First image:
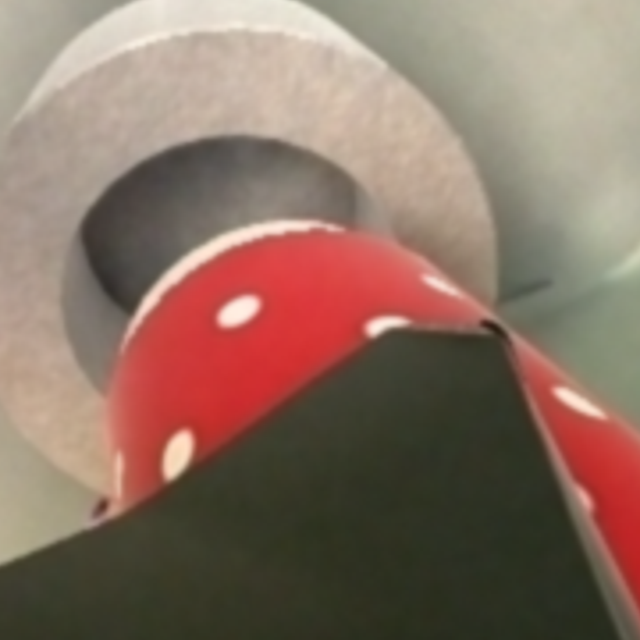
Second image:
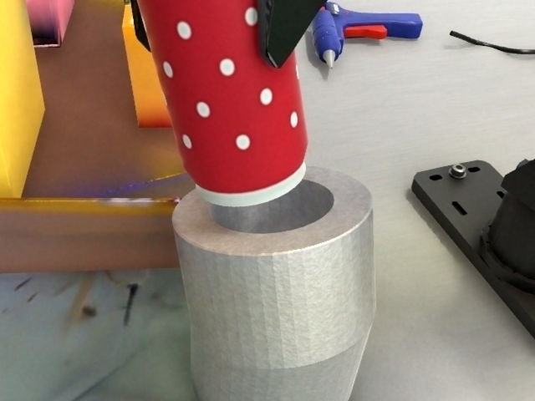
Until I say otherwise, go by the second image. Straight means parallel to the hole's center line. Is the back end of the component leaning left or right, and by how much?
Left, 4°
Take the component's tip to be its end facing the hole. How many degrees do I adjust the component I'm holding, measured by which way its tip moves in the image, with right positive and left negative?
-4°
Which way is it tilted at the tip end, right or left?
right
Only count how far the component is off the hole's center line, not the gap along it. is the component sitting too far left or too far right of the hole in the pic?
too far left
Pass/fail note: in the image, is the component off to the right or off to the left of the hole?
Off to the left
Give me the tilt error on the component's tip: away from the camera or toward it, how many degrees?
Away from the camera, 7°
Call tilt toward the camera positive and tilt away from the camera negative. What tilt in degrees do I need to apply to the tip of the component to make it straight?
+7°
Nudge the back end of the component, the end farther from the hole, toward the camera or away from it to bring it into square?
Away from it
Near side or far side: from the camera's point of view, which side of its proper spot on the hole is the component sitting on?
Far side
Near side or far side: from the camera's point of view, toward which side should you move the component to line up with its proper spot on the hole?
Near side
